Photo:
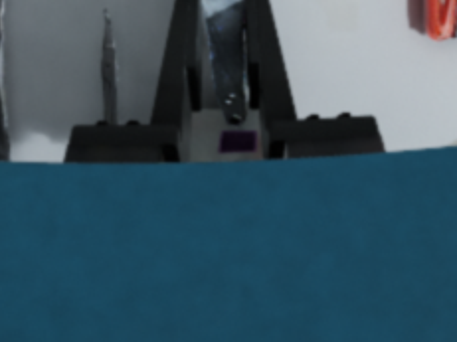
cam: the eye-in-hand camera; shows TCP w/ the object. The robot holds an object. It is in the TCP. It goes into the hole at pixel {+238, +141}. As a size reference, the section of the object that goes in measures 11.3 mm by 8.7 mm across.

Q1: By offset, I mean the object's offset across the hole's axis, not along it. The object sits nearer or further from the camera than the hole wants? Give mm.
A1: Further, 10 mm.
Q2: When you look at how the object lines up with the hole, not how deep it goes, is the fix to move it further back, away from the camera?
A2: No
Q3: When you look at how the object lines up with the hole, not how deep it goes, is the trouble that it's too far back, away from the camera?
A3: Yes
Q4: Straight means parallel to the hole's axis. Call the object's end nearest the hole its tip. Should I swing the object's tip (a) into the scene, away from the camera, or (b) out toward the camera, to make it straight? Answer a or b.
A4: a
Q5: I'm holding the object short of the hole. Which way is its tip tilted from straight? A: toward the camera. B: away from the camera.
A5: A
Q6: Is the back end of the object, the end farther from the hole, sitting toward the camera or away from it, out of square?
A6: Away from it
